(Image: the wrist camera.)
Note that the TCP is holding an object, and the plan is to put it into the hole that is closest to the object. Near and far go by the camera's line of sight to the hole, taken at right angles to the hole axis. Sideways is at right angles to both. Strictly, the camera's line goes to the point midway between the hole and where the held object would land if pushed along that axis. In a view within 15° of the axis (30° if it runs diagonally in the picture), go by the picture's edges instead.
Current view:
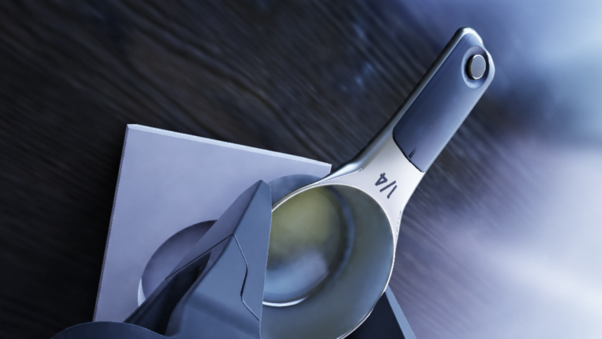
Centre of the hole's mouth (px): (215, 288)
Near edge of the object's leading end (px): (262, 183)
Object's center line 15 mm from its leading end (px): (309, 256)
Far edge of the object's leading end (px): (317, 290)
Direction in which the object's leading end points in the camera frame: [-0.43, -0.19, 0.88]
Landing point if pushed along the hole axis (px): (281, 230)
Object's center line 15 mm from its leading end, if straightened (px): (306, 254)

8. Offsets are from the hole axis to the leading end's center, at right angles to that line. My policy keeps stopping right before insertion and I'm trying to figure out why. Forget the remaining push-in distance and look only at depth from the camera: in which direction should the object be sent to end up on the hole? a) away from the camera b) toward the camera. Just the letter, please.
a

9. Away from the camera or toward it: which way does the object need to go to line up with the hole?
away

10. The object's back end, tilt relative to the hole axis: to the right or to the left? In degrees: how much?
2 degrees right

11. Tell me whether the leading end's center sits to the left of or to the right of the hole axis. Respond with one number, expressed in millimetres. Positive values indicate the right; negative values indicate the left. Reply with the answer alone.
+34.8

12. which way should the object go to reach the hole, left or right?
left

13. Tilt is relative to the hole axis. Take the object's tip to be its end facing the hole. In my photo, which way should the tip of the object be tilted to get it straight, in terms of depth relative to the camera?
Away from the camera
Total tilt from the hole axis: 6 degrees
